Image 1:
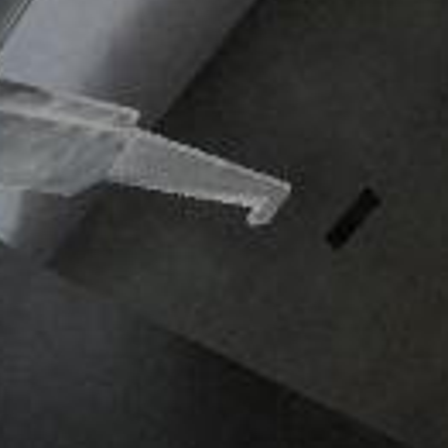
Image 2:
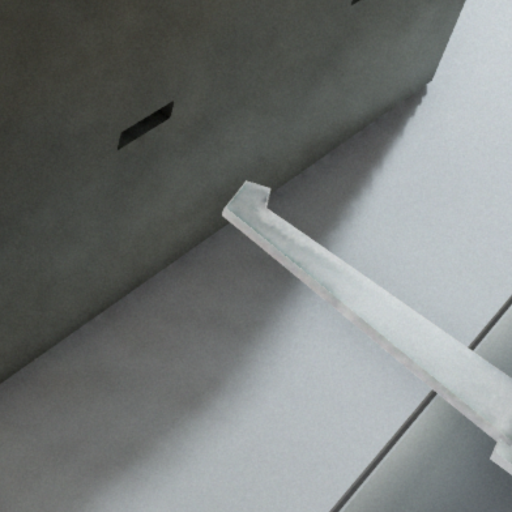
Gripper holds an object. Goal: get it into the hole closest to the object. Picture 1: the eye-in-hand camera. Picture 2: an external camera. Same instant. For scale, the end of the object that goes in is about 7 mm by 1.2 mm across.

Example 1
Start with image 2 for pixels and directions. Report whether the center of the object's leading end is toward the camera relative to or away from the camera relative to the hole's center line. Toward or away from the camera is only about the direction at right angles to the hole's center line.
Away

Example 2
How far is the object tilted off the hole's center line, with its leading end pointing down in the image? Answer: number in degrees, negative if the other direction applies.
0

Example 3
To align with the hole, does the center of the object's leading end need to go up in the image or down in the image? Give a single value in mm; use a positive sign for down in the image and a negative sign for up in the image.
-0.6

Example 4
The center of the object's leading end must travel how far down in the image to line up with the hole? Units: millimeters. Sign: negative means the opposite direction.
-0.6

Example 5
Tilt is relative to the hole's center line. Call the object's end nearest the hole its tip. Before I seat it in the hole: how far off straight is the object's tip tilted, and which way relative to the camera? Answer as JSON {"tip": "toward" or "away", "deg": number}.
{"tip": "away", "deg": 3}

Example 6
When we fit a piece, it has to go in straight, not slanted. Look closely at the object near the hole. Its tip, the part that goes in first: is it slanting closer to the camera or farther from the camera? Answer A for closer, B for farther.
B
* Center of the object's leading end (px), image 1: [279, 204]
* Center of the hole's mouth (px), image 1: [352, 219]
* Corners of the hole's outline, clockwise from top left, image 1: [367, 186], [380, 201], [336, 252], [324, 237]
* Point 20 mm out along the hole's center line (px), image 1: [255, 200]
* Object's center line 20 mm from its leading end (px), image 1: [182, 185]
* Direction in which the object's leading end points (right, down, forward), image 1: [0.63, 0.22, 0.74]
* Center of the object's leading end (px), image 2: [230, 192]
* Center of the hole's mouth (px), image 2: [146, 125]
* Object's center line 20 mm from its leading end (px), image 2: [391, 306]
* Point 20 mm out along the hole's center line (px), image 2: [298, 233]
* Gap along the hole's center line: 10.8 mm
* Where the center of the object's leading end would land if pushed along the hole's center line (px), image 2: [153, 136]
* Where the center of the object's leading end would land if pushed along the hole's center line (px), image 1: [329, 214]

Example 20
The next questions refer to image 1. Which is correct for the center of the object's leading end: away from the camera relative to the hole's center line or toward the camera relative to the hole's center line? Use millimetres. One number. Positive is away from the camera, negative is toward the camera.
3.1

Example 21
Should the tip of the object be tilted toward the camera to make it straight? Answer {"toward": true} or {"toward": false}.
{"toward": true}
